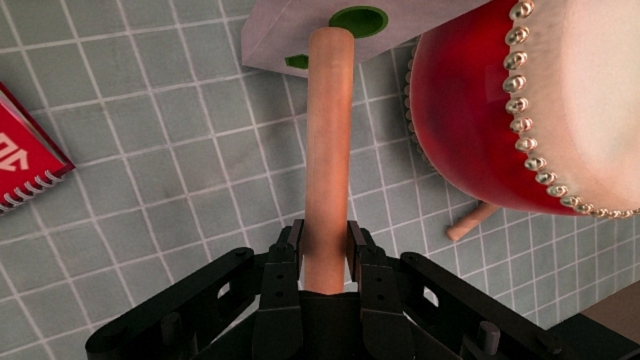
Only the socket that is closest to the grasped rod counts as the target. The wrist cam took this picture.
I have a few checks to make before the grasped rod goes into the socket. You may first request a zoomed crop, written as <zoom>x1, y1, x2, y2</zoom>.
<zoom>230, 0, 480, 250</zoom>
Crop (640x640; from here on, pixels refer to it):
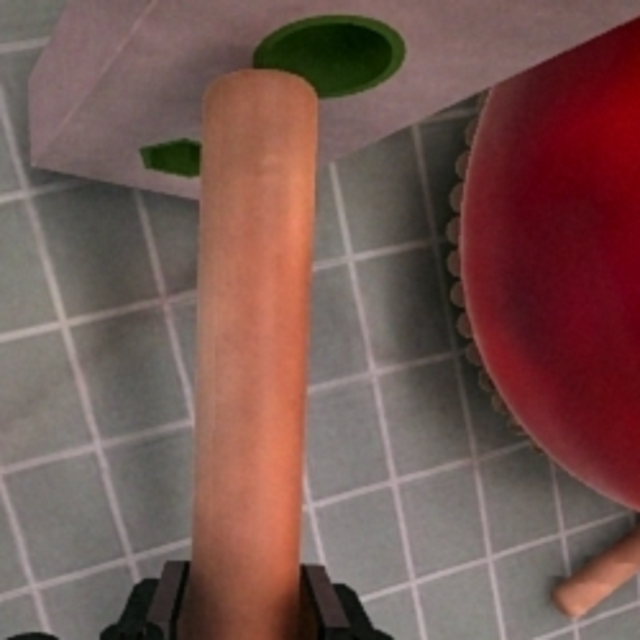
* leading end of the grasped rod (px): [260, 88]
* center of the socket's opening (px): [327, 61]
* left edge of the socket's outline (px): [264, 64]
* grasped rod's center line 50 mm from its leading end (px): [252, 327]
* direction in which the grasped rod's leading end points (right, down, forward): [0.02, -0.98, -0.21]
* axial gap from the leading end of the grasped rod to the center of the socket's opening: 6 mm
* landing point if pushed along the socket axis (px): [260, 57]

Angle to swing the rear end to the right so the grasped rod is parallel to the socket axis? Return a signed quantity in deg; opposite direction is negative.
1

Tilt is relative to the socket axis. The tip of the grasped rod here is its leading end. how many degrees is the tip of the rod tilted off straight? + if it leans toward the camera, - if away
+5°

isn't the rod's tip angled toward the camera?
yes
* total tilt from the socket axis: 5 deg
